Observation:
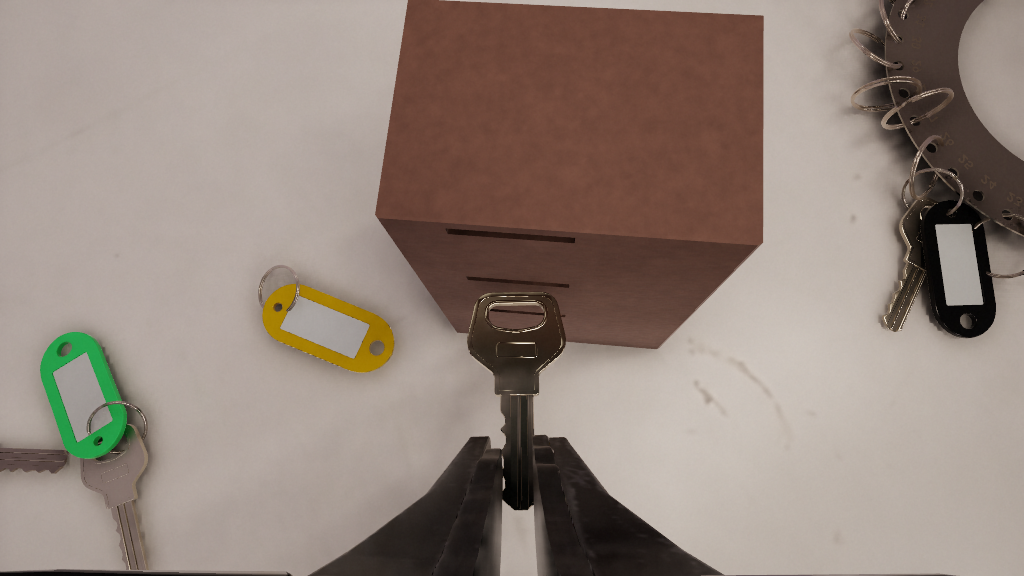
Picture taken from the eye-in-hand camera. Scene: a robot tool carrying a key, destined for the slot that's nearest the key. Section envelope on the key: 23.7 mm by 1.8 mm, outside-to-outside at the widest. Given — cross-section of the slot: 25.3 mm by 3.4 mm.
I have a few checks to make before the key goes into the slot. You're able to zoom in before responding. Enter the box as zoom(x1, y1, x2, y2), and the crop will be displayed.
zoom(270, 176, 670, 576)
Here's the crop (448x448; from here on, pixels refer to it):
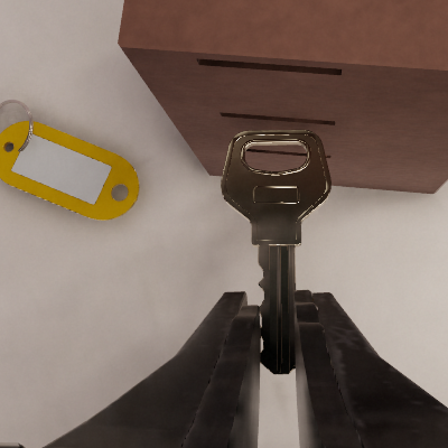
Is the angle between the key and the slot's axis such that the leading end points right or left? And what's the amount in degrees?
6° left
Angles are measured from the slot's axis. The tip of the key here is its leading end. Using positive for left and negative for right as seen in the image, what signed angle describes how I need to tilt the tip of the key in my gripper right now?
-6°
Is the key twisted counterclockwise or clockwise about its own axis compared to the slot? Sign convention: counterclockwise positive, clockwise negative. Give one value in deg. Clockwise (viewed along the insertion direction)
-1
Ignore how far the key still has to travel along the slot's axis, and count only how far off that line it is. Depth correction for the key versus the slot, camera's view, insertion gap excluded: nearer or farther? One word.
nearer
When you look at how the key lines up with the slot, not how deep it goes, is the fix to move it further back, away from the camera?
No
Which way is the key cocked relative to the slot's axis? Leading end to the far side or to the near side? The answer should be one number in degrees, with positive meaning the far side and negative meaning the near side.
9
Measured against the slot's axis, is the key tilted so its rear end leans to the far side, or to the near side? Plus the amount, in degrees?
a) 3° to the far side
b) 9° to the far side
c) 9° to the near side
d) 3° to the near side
c
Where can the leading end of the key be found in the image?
(275, 131)
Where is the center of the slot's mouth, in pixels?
(277, 118)
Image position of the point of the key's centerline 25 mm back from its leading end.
(276, 242)
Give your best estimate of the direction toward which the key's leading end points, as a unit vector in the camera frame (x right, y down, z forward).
[-0.01, -0.92, 0.39]
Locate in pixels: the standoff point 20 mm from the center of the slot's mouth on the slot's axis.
(268, 209)
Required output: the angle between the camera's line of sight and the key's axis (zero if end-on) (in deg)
67
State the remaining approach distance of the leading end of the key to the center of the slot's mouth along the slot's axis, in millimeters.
2.4 mm
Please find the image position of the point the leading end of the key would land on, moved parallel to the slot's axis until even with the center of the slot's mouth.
(276, 120)
